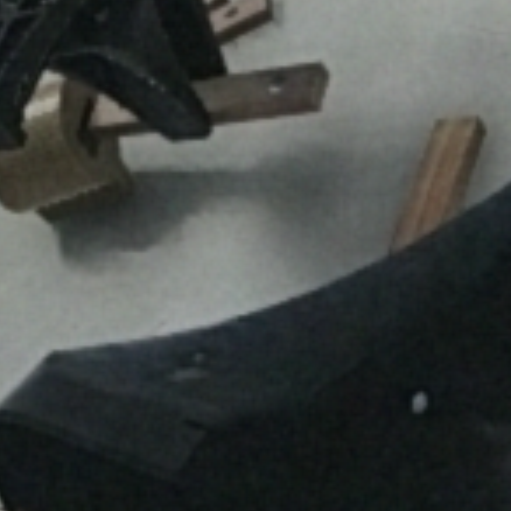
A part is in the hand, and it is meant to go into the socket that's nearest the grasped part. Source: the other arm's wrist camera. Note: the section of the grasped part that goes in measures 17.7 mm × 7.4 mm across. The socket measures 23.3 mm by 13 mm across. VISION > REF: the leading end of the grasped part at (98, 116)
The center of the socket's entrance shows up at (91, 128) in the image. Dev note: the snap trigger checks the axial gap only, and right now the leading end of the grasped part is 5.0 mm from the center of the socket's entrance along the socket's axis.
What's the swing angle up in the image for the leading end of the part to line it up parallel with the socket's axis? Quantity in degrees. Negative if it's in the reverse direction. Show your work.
Leading end at (98, 116)
50 mm back along its center line: (193, 103)
If it were straight, that would be at (199, 79)
The difference has a component of 20.5 px down in the image
At about 2.82 px/mm, that's 20.5 / 2.82 = 7.3 mm
Its tail end leans asin(7.3 / 50) = 8° that way, so its leading end points up in the image
So: -8
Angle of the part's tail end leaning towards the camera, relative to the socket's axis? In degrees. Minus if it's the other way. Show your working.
If it were straight, the part would be seen about 59° from end-on
It's seen about 48° from end-on
Its tail end leans 59 - 48 = 11° towards the camera, so its leading end points away from the camera
So: 11
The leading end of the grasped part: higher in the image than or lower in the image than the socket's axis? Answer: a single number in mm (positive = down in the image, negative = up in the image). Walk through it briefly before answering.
Leading end at (98, 116), socket at (91, 128)
Gap along the axis ≈ 5.0 mm
Pushed straight in, it lands at (88, 119)
Its miss has a component of 8.9 px up in the image
Scale that way ≈ 2.74 px/mm
Offset = 8.9 / 2.74 = 3.2 mm
So: -3.2
